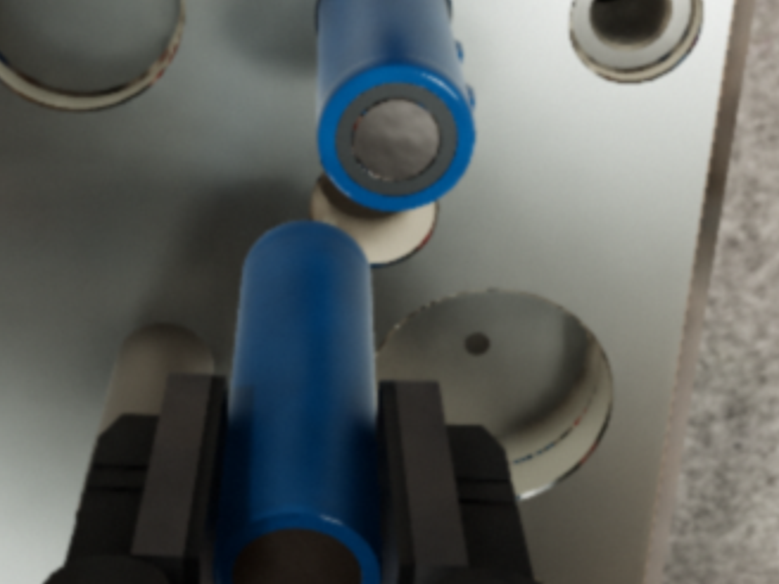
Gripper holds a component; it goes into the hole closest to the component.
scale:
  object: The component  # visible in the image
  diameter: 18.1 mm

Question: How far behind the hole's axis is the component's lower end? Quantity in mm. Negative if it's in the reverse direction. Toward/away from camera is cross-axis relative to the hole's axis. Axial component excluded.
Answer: 2.5

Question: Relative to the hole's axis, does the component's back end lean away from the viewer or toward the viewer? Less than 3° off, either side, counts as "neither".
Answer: away

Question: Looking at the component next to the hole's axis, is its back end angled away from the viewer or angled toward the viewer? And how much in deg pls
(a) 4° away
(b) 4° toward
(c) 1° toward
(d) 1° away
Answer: a
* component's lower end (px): (306, 273)
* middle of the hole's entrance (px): (373, 209)
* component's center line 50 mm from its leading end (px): (299, 497)
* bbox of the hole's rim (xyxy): [312, 152, 435, 264]
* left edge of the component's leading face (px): (242, 275)
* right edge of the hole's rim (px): (436, 207)
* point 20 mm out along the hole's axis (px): (378, 267)
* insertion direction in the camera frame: [0.03, -0.44, 0.90]
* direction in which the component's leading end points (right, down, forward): [0.04, -0.51, 0.86]
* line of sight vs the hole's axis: 24°
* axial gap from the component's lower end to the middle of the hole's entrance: 16.1 mm
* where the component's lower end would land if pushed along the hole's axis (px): (307, 226)
